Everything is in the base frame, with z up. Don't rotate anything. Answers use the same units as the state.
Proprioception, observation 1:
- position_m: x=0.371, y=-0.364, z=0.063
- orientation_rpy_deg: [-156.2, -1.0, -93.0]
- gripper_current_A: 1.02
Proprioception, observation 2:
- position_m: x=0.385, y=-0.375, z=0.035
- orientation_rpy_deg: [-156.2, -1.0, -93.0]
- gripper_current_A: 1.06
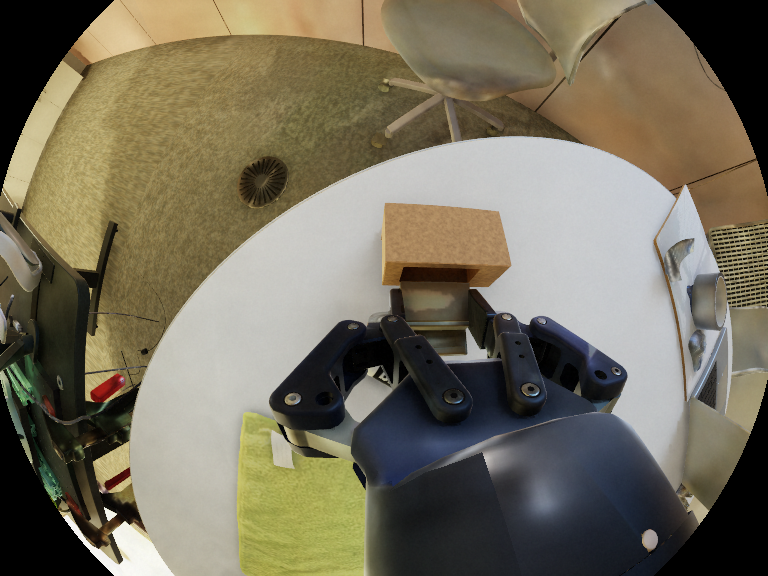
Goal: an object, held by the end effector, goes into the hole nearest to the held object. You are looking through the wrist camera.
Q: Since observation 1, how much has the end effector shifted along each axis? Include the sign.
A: x=0.014, y=-0.011, z=-0.028
